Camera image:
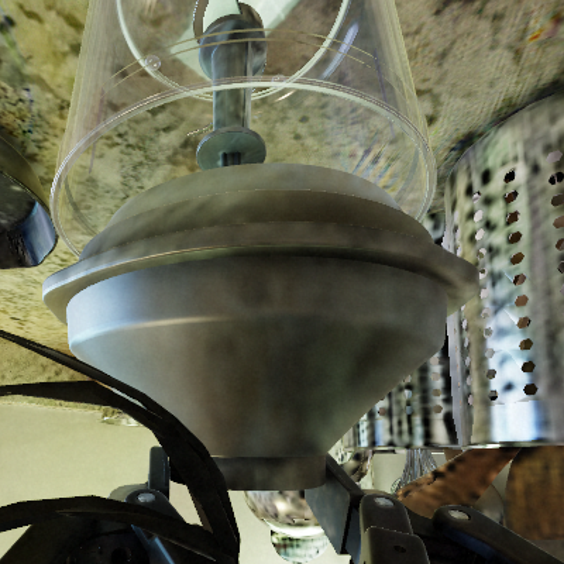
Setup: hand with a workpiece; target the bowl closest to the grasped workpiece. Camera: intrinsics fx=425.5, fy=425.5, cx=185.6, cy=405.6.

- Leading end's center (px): (247,247)
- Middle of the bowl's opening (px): (233,233)
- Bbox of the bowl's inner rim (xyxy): [60, 86, 425, 298]
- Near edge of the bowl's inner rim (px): (228,85)
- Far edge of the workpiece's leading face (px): (245,290)
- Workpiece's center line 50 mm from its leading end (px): (246,381)
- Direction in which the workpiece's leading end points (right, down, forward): [0.01, -1.00, 0.04]
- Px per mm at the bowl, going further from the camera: 1.4
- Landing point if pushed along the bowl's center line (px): (247,224)
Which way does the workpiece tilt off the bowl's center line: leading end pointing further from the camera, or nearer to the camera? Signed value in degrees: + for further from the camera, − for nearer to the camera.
-5
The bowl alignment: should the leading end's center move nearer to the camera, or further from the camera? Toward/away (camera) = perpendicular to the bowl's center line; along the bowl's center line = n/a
Further
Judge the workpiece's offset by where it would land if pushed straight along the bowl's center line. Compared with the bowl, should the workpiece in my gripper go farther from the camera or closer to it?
It should go farther from the camera.
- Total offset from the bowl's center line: 7.9 mm
